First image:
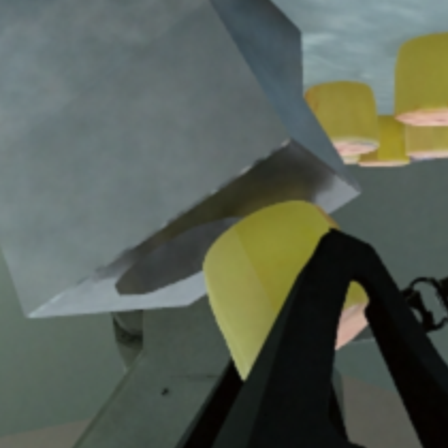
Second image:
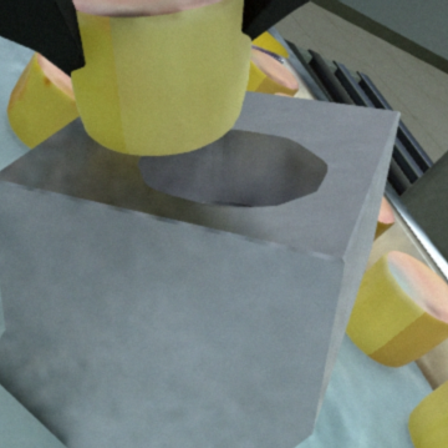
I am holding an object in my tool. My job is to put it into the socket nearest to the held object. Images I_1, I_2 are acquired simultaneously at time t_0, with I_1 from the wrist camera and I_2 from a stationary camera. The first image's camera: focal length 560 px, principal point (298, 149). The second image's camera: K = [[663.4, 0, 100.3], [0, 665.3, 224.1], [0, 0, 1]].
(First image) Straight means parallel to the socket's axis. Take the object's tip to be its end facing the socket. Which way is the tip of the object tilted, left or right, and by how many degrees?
Right, 2 degrees
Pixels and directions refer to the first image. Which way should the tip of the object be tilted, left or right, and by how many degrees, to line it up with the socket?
Left, 2 degrees
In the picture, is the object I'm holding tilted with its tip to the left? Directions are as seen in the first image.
No
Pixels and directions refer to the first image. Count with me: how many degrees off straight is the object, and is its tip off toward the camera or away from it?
8 degrees, away from the camera.
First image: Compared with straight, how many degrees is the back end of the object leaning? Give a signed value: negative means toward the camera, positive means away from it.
-8°
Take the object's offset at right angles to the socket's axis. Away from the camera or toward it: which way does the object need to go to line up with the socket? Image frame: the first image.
away
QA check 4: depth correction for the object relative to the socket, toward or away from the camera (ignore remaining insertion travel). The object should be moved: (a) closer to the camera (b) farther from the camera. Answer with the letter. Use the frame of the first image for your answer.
b
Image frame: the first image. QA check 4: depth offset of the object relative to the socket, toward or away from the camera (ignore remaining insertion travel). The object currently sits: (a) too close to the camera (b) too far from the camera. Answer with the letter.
a
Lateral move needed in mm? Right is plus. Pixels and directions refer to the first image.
-20.0 mm
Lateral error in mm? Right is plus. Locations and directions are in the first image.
20.0 mm
